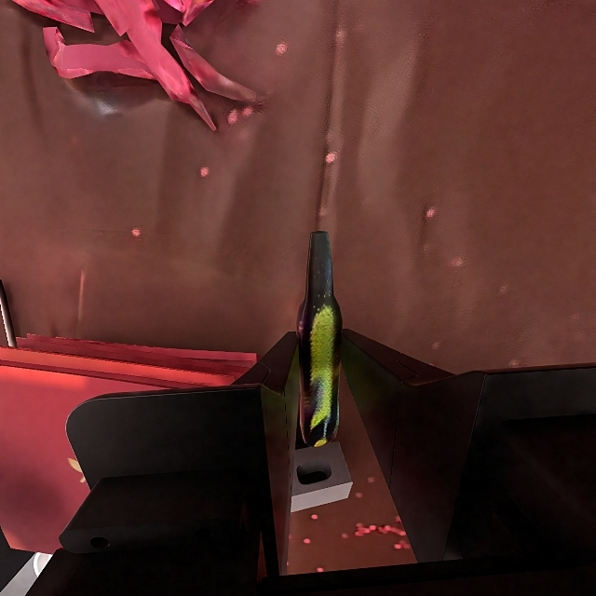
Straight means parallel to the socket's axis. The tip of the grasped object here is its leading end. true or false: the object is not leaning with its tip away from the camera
true
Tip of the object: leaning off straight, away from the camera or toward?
Toward
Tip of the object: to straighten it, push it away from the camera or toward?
Away
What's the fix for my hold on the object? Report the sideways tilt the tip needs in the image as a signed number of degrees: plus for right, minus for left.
-5°
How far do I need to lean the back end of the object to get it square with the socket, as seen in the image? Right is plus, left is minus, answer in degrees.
5°
